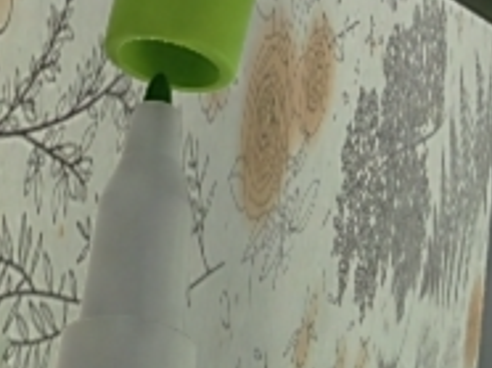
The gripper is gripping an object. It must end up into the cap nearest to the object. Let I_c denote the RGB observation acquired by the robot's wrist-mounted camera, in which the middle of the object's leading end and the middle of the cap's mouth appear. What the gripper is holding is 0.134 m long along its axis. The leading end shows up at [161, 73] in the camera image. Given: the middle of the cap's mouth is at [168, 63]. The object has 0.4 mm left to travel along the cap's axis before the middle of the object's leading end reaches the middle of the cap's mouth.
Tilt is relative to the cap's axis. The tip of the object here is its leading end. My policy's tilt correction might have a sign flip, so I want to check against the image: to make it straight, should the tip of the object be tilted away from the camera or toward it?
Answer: The tip should be tilted toward the camera.

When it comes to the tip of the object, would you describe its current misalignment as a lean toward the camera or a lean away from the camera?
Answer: Away

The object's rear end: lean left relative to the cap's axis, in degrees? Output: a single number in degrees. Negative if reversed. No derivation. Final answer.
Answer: -6

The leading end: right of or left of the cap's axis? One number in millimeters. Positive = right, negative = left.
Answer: 0

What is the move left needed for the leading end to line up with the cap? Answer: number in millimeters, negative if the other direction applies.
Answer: 0

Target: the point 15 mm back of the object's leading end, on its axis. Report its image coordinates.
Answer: [141, 239]

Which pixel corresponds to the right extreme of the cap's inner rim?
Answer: [219, 75]

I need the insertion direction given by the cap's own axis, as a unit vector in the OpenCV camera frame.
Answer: [0.21, -0.88, 0.42]

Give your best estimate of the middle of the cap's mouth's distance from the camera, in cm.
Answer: 14.2 cm

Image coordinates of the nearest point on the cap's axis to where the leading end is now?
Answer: [167, 67]

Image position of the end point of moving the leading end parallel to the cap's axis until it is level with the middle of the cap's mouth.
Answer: [162, 68]
